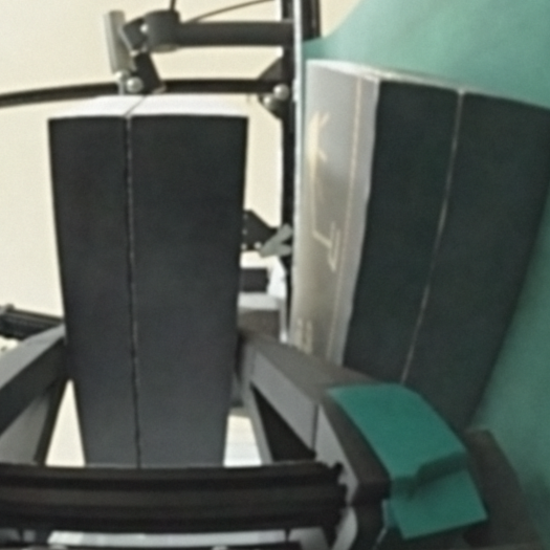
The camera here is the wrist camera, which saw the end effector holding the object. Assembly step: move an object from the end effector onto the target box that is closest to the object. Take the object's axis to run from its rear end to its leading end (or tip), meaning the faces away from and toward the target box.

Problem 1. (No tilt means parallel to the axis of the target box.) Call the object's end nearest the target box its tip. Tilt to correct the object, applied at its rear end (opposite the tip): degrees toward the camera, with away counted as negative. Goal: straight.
-6°
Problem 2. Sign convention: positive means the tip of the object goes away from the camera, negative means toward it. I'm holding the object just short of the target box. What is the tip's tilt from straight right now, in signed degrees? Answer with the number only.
6
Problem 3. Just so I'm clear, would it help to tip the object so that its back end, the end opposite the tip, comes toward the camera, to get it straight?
No
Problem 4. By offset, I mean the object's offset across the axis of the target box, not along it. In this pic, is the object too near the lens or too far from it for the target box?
Too far
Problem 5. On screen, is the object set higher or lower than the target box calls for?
lower
